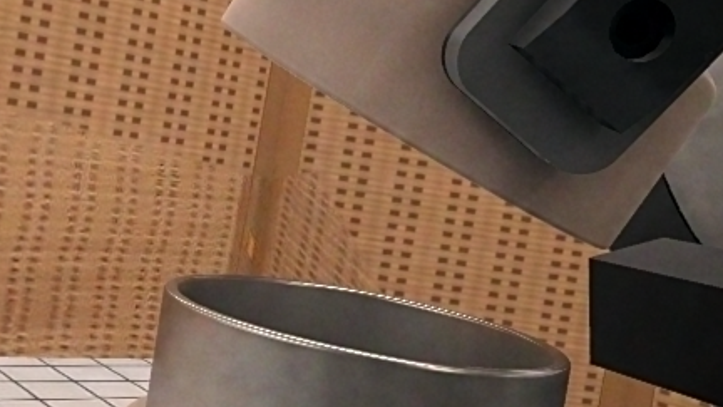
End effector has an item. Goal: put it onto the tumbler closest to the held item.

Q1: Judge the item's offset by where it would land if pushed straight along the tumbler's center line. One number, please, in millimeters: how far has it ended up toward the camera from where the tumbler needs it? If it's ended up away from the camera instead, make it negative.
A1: -7.0 mm
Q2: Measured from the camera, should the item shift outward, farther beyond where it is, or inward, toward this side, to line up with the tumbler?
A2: Inward
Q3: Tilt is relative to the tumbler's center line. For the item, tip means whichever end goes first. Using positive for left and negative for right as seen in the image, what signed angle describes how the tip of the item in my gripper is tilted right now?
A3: 23.1°
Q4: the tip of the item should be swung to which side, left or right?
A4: right
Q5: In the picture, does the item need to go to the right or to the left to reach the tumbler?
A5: It needs to go to the left.
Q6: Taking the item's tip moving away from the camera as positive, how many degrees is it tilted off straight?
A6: 4.5°
